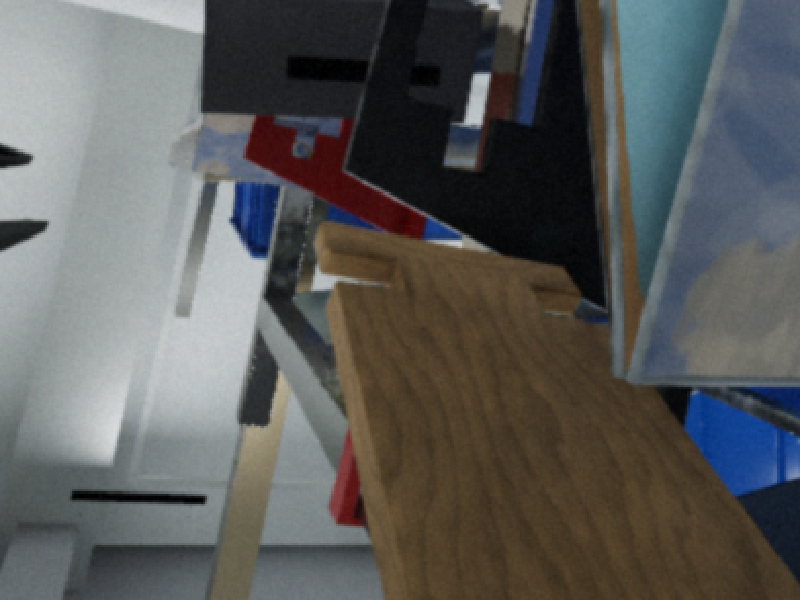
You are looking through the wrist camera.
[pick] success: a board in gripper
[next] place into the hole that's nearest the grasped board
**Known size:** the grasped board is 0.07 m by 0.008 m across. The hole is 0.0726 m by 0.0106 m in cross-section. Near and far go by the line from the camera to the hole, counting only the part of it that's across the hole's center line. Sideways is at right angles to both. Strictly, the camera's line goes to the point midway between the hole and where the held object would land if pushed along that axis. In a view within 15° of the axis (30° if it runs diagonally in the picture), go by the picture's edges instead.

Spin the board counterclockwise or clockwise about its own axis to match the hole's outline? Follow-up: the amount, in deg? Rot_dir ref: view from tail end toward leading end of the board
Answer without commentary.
12° counterclockwise
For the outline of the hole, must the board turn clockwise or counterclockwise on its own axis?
counterclockwise
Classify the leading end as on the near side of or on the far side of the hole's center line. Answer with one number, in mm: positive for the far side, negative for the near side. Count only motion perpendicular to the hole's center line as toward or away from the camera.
-9.2
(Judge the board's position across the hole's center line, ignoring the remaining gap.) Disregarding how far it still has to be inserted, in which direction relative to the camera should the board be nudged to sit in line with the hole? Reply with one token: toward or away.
away
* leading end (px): (445, 255)
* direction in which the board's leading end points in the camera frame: [-0.28, -0.36, 0.89]
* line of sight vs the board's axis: 36°
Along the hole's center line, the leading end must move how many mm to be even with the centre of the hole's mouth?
Hard to tell at this size: about 140 to 176 mm. A closer look would settle it.
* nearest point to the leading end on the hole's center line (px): (472, 274)
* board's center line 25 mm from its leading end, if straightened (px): (474, 314)
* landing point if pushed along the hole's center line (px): (349, 59)
